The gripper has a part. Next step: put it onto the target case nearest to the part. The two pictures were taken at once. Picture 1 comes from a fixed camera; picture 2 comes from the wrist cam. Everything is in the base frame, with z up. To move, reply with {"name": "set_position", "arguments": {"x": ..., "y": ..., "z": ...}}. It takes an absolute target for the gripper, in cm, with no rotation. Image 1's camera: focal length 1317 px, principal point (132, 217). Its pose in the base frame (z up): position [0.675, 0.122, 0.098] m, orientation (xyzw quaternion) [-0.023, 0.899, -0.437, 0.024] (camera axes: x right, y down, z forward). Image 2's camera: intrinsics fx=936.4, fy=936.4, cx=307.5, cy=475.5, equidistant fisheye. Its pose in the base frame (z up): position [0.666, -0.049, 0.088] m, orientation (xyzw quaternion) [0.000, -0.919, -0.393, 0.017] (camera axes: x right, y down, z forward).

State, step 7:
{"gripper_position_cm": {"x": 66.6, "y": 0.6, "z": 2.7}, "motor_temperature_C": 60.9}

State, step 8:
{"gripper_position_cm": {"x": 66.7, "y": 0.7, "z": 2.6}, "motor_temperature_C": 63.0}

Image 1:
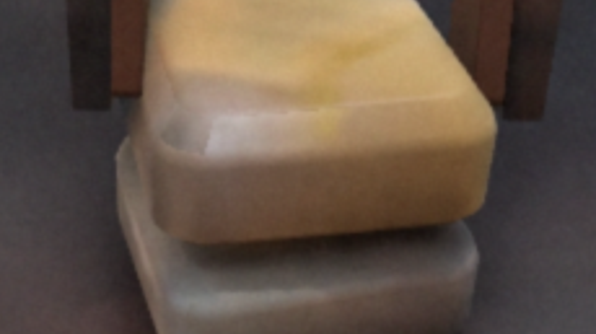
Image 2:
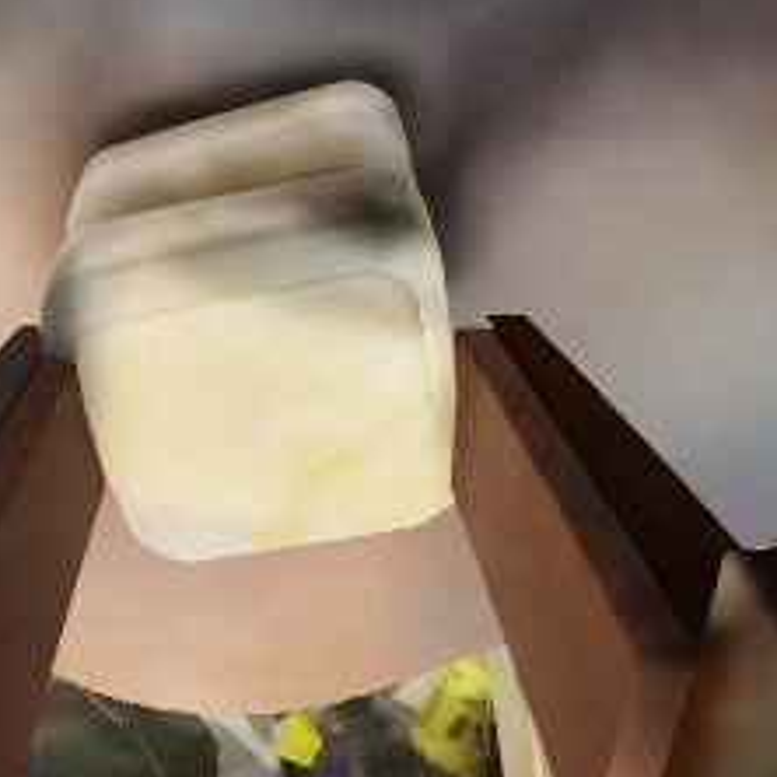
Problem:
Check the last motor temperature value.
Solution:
63.0 C
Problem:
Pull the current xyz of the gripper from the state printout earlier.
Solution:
{"x": 66.7, "y": 0.7, "z": 2.6}
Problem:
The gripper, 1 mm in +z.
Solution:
{"name": "set_position", "arguments": {"x": 66.7, "y": 0.7, "z": 2.7}}
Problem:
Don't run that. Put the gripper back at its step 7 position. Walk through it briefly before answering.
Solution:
Now at {"x": 66.7, "y": 0.7, "z": 2.6}
Move by {"x": -0.1, "y": -0.1, "z": 0.1}
x: 66.7 - 0.1 = 66.6
y: 0.7 - 0.1 = 0.6
z: 2.6 + 0.1 = 2.7
So: {"name": "set_position", "arguments": {"x": 66.6, "y": 0.6, "z": 2.7}}
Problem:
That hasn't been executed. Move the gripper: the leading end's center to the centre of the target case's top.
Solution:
{"name": "set_position", "arguments": {"x": 66.7, "y": 0.6, "z": 2.3}}
